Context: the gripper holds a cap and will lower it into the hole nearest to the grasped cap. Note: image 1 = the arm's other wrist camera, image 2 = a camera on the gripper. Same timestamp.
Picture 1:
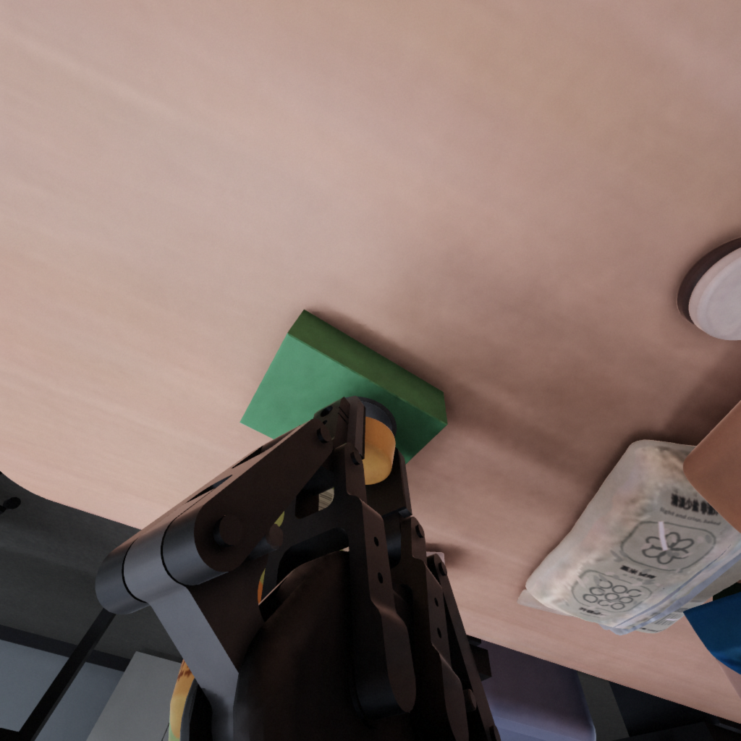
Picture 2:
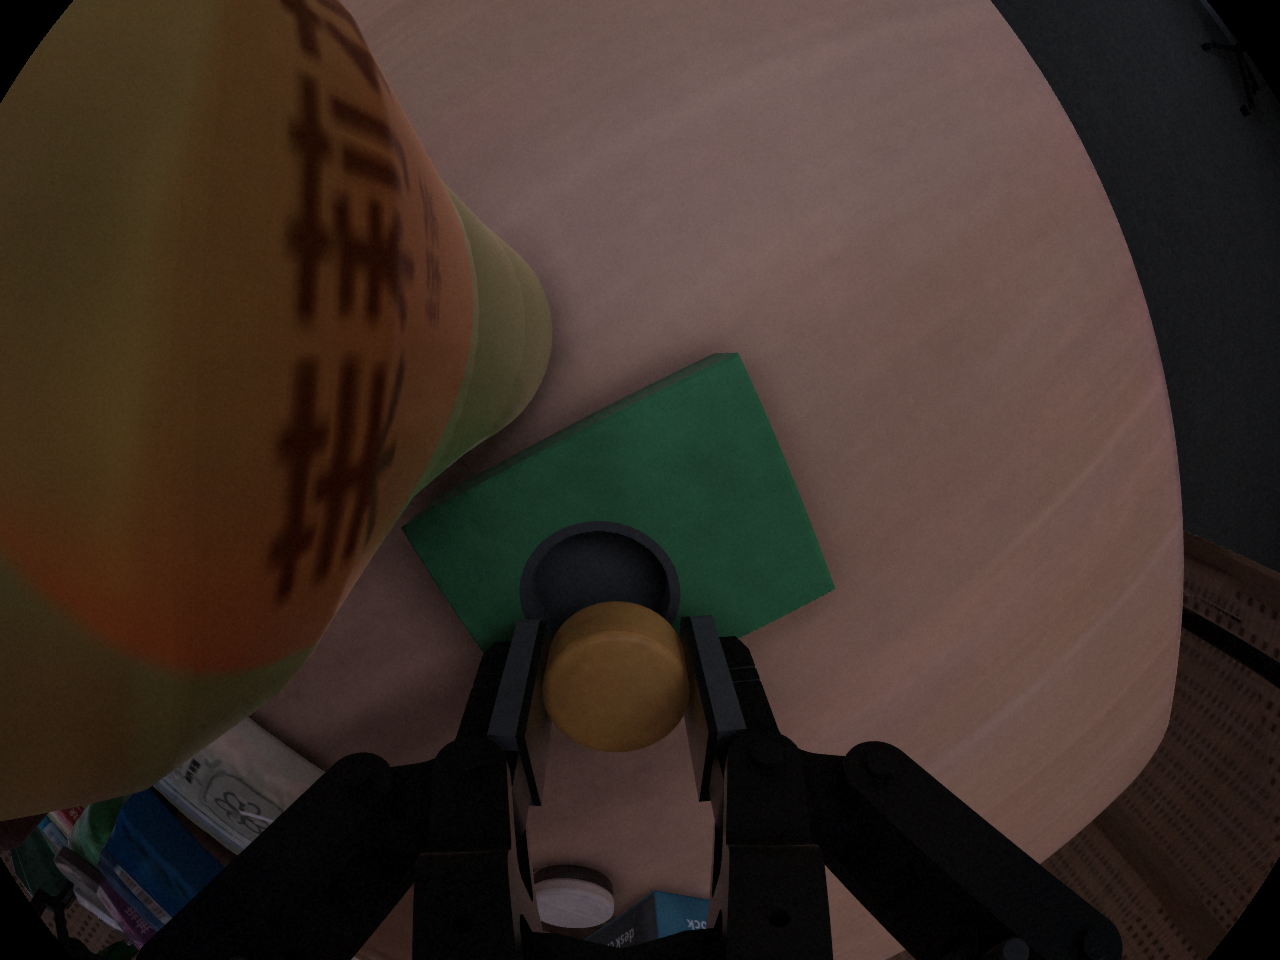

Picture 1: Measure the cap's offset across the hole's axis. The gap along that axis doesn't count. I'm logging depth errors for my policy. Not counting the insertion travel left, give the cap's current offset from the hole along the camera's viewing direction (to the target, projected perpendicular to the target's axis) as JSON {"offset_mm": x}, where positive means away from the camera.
{"offset_mm": -8}

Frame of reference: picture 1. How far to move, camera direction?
8 mm away from the camera.

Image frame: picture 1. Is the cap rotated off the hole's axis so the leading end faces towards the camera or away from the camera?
towards

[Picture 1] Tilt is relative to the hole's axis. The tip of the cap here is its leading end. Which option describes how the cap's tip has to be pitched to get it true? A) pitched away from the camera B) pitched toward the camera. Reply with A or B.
A

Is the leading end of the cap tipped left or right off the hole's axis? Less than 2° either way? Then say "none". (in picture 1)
right

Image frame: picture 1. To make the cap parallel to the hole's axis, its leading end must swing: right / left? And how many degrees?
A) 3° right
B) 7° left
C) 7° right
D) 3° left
D
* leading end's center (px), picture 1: [364, 438]
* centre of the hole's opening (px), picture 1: [358, 426]
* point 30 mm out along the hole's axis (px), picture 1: [350, 470]
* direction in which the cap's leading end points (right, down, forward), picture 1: [0.17, -0.58, 0.80]
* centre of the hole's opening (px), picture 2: [599, 597]
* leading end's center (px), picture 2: [616, 660]
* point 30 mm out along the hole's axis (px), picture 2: [596, 664]
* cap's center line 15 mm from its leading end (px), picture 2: [616, 695]
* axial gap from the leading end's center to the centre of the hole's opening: 16 mm
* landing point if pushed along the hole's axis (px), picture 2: [615, 625]
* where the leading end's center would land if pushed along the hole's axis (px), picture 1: [367, 416]
